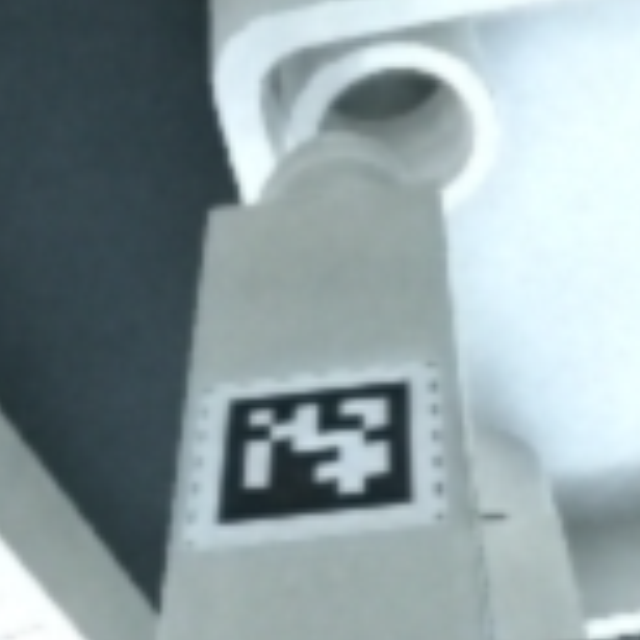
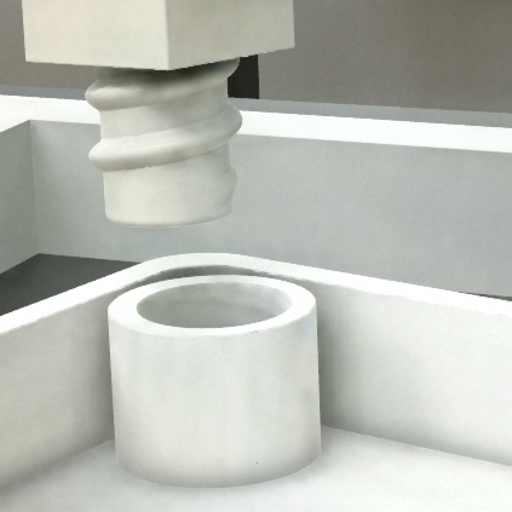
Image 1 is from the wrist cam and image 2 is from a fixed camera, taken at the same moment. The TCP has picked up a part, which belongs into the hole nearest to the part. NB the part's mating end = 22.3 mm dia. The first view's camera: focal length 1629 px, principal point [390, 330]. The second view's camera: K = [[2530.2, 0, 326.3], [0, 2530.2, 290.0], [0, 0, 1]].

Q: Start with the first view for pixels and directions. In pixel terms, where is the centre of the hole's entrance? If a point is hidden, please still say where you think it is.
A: [396, 139]
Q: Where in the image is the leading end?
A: [340, 189]
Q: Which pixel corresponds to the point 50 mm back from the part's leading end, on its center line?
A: [341, 402]
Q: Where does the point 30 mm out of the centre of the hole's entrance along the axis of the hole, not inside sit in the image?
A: [417, 255]
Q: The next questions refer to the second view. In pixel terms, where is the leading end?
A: [169, 217]
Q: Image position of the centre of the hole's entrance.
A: [213, 304]
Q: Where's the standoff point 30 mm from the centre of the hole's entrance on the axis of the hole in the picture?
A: [205, 118]
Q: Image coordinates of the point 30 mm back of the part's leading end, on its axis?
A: [159, 27]
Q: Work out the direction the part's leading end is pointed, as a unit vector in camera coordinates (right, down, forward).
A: [0.04, 0.98, 0.21]
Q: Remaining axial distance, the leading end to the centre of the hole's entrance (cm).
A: 1.3 cm
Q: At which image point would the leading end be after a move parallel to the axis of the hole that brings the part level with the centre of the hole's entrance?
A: [173, 293]
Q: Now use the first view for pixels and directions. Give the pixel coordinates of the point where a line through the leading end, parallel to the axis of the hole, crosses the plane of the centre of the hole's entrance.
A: [334, 143]
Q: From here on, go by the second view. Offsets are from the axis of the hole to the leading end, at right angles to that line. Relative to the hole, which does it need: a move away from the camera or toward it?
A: toward
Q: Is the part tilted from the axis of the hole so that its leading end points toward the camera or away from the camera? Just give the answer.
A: Toward
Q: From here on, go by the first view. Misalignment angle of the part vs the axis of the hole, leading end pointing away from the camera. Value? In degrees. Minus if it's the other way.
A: 3
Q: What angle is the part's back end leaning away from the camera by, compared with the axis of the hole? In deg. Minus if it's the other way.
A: -3
